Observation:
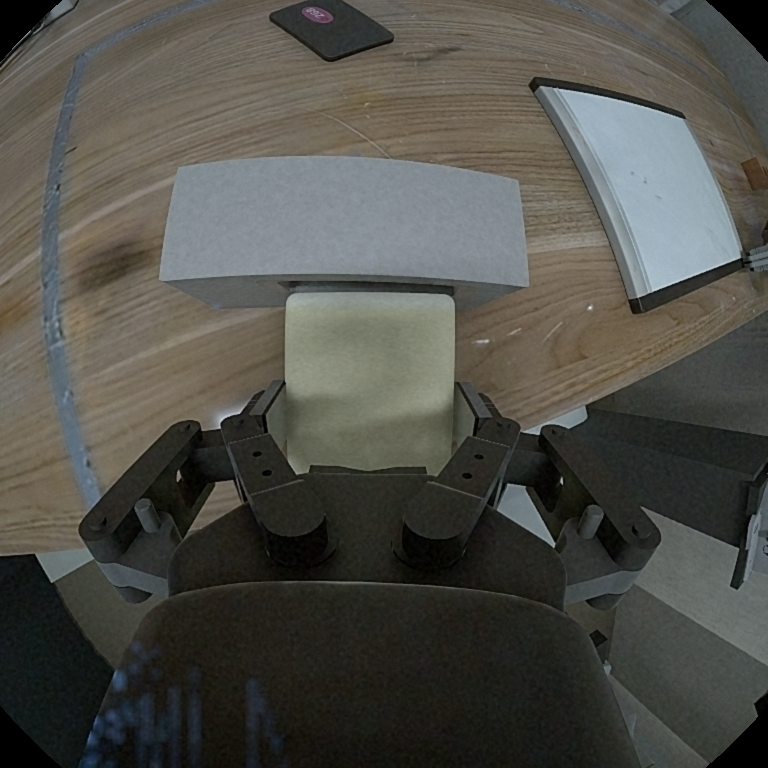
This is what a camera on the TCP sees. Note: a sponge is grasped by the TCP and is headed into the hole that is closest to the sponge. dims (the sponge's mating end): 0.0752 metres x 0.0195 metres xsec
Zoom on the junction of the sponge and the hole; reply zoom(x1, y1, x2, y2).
zoom(230, 210, 520, 500)
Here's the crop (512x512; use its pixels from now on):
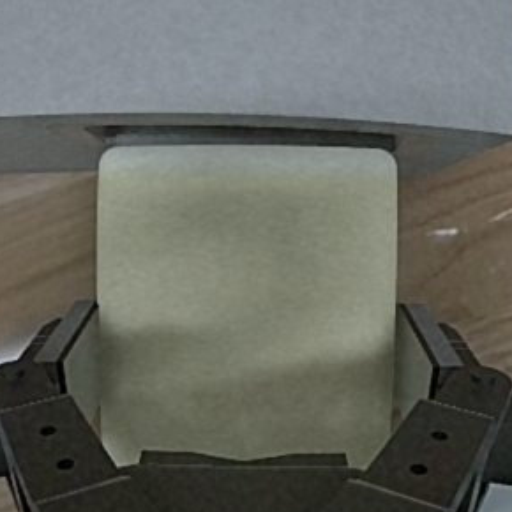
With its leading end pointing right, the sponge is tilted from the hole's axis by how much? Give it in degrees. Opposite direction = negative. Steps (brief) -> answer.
Leading end at [253, 148]
50 mm back along its center line: [251, 349]
If it were straight, that would be at [253, 349]
The difference has a component of 1.9 px left
At about 4.03 px/mm, that's 1.9 / 4.03 = 0.5 mm
Its back end leans asin(0.5 / 50) = 1° that way, so its leading end points right
Final answer: 1
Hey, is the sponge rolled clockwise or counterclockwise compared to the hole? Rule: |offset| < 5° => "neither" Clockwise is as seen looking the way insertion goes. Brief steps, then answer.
Across its leading end, its midline runs from [115, 149] to [392, 152]
Matched to the hole, that would run from [112, 146] to [388, 155]
So it's rolled about 7° counterclockwise
Final answer: counterclockwise
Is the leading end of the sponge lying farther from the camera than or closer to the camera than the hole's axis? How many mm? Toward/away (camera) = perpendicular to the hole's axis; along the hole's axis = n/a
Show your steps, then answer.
Leading end at [253, 148], hole at [250, 137]
Gap along the axis ≈ 1.0 mm
Pushed straight in, it lands at [253, 144]
Its miss has a component of 7.3 px farther from the camera
Scale that way ≈ 0.93 px/mm
Offset = 7.3 / 0.93 = 7.8 mm
Final answer: farther, 7.8 mm
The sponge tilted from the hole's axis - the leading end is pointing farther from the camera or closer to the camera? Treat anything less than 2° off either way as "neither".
neither
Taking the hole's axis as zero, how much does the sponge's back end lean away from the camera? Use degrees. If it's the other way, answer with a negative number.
1
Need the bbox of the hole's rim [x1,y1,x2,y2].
[83, 124, 404, 152]
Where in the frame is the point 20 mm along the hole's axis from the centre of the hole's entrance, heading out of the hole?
[250, 220]
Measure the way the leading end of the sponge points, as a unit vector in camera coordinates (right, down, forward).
[0.01, -1.00, -0.06]
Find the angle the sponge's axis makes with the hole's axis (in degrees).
1°
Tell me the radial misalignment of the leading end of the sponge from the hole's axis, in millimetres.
7.9 mm
